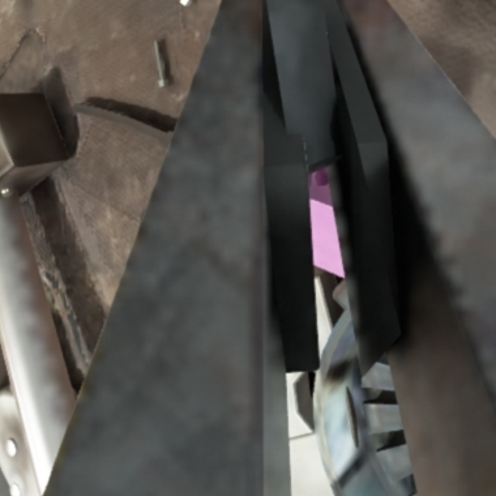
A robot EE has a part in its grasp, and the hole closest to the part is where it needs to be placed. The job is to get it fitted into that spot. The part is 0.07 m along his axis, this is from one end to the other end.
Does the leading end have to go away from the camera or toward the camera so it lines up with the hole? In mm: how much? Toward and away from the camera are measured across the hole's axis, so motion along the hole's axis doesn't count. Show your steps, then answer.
Leading end at [309, 183], hole at [324, 175]
Gap along the axis ≈ 1.0 mm
Pushed straight in, it lands at [309, 186]
Its miss has a component of 10.0 px toward the camera
Scale that way ≈ 3.69 px/mm
Offset = 10.0 / 3.69 = 2.7 mm
=> away, 2.7 mm
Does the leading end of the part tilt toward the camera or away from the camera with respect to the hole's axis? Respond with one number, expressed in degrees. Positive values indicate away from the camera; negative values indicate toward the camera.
+26
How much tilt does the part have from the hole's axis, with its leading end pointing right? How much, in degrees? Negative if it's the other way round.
0
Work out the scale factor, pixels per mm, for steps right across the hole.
4.7
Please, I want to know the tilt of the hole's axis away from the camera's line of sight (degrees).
41 deg
